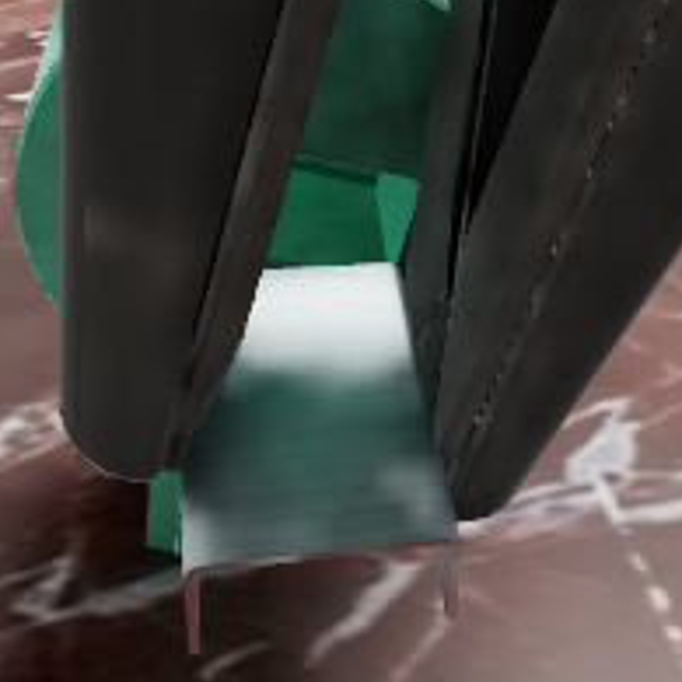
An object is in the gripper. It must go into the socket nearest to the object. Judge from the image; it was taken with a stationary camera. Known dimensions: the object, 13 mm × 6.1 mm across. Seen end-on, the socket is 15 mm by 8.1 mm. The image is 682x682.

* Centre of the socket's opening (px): (297, 209)
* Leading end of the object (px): (292, 308)
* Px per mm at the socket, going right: 15.6
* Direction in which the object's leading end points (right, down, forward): [-0.29, -0.58, 0.76]
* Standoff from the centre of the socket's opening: 10 mm
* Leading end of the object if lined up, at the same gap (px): (301, 286)
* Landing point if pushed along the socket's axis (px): (288, 230)
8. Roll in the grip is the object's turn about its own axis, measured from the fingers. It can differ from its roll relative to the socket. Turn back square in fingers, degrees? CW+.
+13°
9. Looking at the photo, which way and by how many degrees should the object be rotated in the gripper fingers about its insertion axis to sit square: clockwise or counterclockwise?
clockwise, 13°
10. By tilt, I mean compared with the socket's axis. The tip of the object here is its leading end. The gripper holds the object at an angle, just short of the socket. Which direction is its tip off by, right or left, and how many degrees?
Left, 2 degrees
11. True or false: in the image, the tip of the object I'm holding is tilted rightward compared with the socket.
False
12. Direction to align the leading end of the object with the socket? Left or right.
Right
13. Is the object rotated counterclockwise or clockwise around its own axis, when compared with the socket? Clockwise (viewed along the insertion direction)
Counterclockwise
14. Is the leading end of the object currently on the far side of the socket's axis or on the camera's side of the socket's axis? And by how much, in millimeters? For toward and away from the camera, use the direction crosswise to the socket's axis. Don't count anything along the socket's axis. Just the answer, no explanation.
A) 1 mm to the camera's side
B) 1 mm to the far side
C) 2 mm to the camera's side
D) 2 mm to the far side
D
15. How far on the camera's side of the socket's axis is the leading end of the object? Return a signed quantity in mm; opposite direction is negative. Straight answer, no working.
-2
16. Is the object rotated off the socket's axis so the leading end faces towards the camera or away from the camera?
Towards
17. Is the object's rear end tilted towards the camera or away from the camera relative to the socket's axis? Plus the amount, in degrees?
Away, 5°
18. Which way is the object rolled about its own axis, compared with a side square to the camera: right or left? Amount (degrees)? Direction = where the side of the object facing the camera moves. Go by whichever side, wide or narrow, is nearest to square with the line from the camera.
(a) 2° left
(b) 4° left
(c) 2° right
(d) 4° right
d
